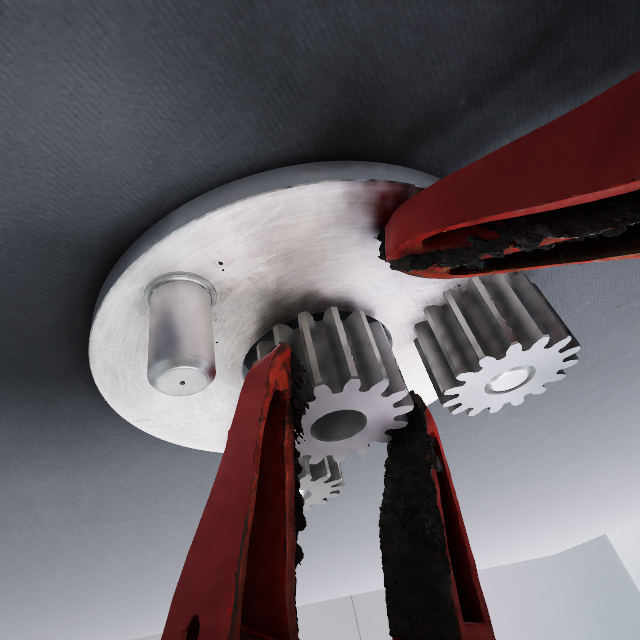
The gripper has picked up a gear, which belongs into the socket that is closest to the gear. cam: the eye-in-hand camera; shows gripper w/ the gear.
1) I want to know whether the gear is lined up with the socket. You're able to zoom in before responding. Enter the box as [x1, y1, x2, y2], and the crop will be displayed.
[180, 130, 470, 420]
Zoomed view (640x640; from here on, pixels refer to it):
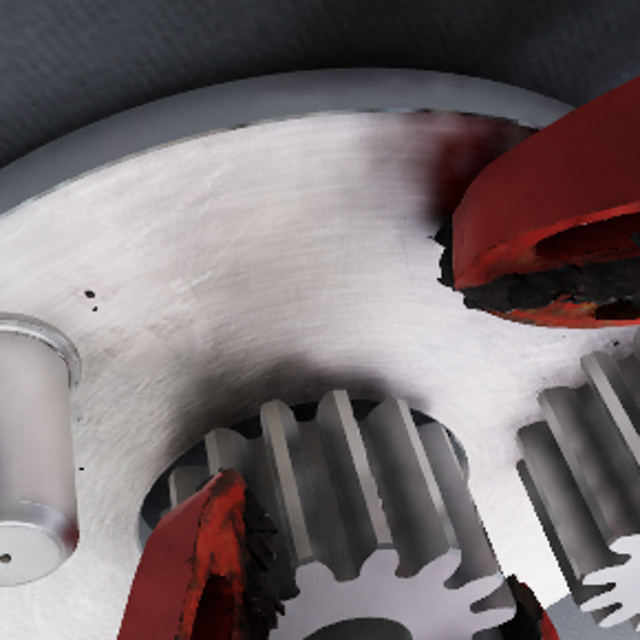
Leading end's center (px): (311, 498)
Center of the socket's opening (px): (306, 513)
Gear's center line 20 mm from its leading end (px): (341, 617)
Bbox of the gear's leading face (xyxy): [161, 387, 457, 587]
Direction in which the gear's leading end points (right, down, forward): [-0.19, -0.70, 0.69]
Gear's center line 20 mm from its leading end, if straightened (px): (345, 624)
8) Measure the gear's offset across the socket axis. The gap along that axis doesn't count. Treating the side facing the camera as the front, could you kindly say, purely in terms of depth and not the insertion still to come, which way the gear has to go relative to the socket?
Toward the back
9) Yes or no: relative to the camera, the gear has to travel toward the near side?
No
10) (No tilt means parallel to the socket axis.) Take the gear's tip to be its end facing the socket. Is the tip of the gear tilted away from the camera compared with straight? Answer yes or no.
yes
